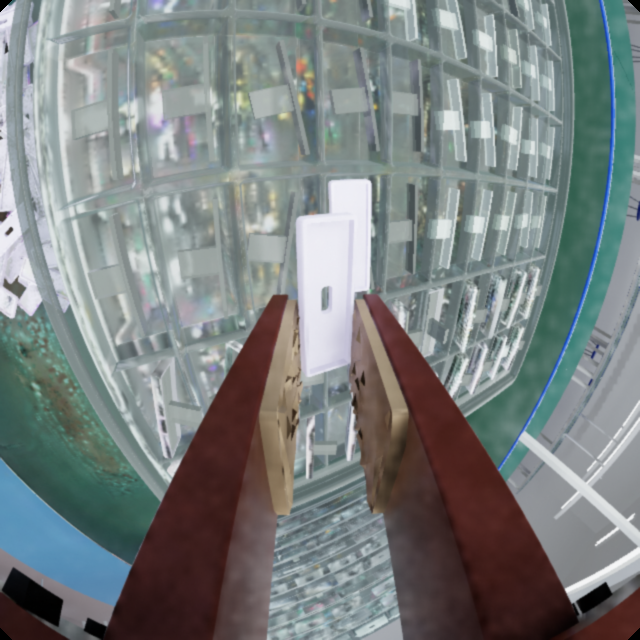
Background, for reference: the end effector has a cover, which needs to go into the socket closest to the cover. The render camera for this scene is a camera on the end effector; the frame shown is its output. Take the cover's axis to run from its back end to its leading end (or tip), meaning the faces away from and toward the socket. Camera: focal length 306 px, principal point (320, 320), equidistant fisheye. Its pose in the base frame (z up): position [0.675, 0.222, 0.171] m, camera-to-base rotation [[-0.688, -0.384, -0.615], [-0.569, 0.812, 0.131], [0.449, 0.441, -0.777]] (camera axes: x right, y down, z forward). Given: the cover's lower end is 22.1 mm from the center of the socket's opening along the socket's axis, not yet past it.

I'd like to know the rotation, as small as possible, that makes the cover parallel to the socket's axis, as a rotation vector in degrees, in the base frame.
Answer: [0, 0, 0]
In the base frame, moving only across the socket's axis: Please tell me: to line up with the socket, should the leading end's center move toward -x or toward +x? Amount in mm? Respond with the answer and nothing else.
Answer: +x, 2 mm
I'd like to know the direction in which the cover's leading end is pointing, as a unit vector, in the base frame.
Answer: [0.00, 0.00, -1.00]
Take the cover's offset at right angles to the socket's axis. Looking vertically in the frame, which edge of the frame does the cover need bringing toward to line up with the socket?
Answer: The top edge
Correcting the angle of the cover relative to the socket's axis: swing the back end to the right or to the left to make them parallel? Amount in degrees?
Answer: 0°
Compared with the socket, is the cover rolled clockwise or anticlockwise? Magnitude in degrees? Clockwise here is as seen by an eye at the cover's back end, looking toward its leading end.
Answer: clockwise, 1°
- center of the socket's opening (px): (286, 252)
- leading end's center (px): (323, 297)
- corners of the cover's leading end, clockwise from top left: (294, 216), (350, 211), (344, 357), (300, 371)
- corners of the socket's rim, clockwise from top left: (240, 180), (320, 173), (322, 310), (257, 327)
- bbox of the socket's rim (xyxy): [240, 173, 322, 327]
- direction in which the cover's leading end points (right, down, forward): [-0.45, -0.44, 0.78]
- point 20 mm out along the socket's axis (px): (319, 276)
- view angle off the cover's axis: 37°
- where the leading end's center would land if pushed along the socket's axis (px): (286, 266)
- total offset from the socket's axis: 4 mm
